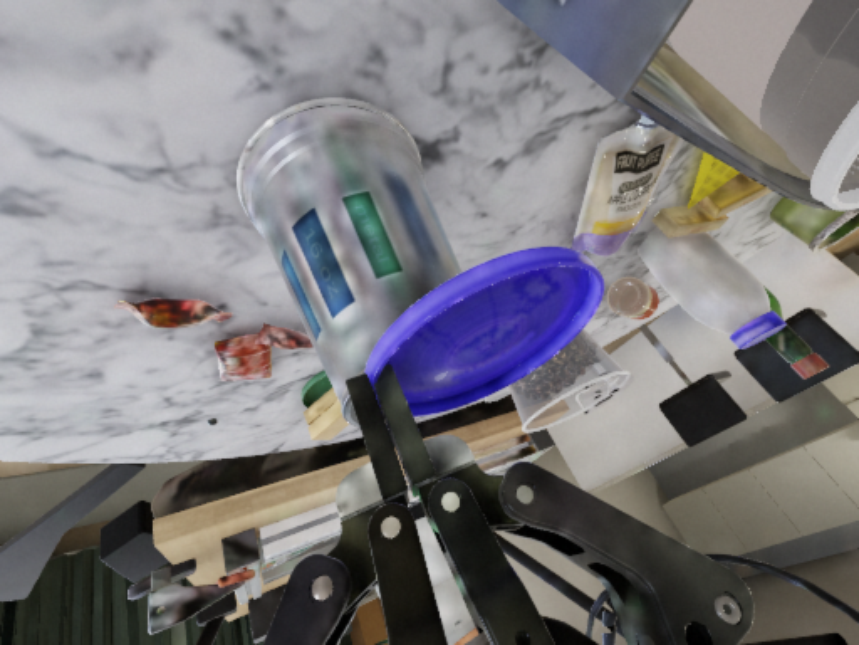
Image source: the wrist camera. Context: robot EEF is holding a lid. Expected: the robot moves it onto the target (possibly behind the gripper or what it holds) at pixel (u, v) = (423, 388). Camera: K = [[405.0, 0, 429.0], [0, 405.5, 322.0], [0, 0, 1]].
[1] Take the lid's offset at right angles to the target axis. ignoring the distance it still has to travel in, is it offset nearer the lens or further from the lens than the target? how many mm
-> nearer the lens, 20.0 mm
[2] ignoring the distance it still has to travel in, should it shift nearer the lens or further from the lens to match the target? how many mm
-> further from the lens, 20.0 mm
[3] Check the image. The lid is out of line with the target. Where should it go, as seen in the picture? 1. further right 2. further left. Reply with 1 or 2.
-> 2
